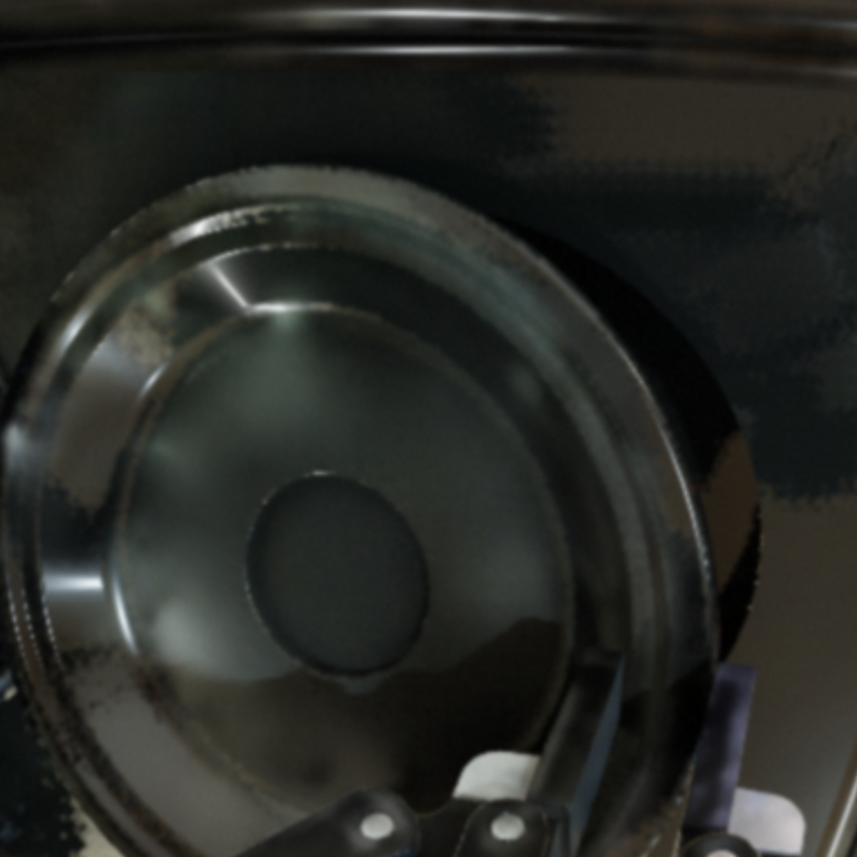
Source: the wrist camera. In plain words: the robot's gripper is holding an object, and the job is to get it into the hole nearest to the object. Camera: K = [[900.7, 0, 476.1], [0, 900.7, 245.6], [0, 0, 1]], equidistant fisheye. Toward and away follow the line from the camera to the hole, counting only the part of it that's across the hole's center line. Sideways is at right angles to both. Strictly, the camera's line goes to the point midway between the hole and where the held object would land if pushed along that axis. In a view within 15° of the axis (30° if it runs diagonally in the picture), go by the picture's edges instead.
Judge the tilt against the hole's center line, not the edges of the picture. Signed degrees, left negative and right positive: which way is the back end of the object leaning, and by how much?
-14°

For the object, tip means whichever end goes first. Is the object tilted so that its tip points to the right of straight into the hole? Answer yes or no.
yes

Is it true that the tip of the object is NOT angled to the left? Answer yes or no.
yes

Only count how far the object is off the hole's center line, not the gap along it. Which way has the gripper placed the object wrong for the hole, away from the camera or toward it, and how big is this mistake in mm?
Away from the camera, 11.6 mm.

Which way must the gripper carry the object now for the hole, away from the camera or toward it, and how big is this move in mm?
Toward the camera, 11.6 mm.

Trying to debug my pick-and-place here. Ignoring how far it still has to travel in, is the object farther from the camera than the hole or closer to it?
Farther

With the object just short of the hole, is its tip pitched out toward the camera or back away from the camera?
Back away from the camera

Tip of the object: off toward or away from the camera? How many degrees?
Away, 13°

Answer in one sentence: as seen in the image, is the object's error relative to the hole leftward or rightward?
Its error is leftward.

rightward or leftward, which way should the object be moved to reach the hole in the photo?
rightward
